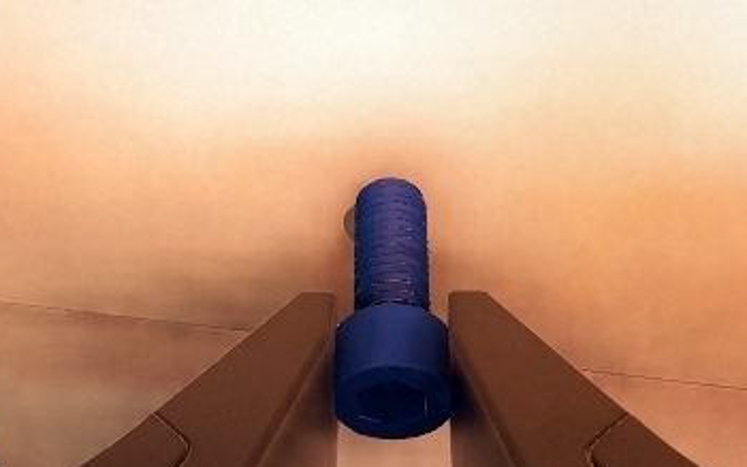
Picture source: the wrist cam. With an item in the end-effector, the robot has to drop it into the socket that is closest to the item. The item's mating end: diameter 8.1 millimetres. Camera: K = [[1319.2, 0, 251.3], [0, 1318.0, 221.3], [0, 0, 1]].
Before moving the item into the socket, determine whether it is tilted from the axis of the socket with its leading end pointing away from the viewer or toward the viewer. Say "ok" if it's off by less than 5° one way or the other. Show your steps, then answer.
If it were straight, the item would be seen about 45° from end-on
It's seen about 45° from end-on
Its tail end leans 45 - 45 = 0°
Answer: ok
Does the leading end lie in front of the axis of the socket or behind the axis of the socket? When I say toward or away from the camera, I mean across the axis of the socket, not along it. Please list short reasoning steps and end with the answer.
Leading end at (390, 203), socket at (381, 228)
Gap along the axis ≈ 2.7 mm
Pushed straight in, it lands at (394, 187)
Its miss has a component of 42.9 px toward the viewer
Scale that way ≈ 5.97 px/mm
Offset = 42.9 / 5.97 = 7.2 mm
Answer: In front
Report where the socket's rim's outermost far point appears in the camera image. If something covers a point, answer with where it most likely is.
(375, 253)
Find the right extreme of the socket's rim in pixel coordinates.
(418, 237)
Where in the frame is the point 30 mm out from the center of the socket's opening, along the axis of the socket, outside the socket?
(333, 428)
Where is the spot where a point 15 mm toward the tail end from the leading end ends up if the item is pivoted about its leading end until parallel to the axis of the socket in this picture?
(368, 299)
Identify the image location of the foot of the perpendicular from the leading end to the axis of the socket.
(377, 244)
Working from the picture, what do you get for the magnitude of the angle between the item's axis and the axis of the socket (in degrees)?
10°
